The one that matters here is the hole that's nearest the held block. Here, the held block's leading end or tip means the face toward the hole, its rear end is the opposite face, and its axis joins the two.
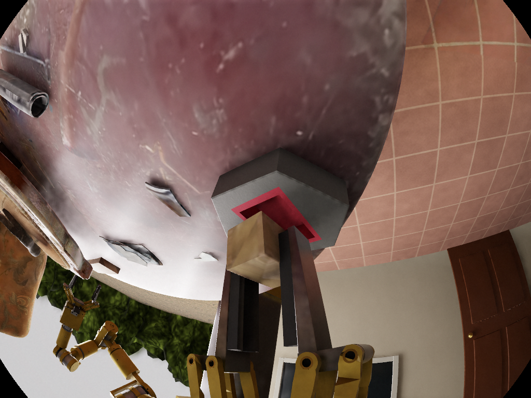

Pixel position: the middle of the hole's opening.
[279, 225]

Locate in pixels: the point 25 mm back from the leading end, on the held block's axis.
[268, 270]

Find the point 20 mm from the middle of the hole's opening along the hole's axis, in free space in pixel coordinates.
[276, 249]

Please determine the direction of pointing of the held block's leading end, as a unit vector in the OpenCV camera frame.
[-0.06, -0.75, 0.66]

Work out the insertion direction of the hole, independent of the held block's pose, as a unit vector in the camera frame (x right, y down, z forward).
[0.14, -0.75, 0.64]

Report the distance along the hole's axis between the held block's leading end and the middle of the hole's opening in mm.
13.3 mm

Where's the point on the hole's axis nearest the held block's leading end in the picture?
[277, 241]

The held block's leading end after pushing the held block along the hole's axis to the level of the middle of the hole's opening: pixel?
[268, 221]

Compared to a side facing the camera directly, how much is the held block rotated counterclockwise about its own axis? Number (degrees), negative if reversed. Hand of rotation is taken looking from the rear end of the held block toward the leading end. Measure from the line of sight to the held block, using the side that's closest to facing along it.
32

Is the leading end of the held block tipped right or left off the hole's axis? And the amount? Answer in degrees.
Left, 11°

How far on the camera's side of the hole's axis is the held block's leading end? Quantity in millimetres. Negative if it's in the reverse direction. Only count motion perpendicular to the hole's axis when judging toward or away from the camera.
3.5

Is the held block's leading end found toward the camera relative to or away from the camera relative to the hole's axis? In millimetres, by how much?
Toward, 3.5 mm

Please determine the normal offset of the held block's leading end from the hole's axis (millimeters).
8.8 mm
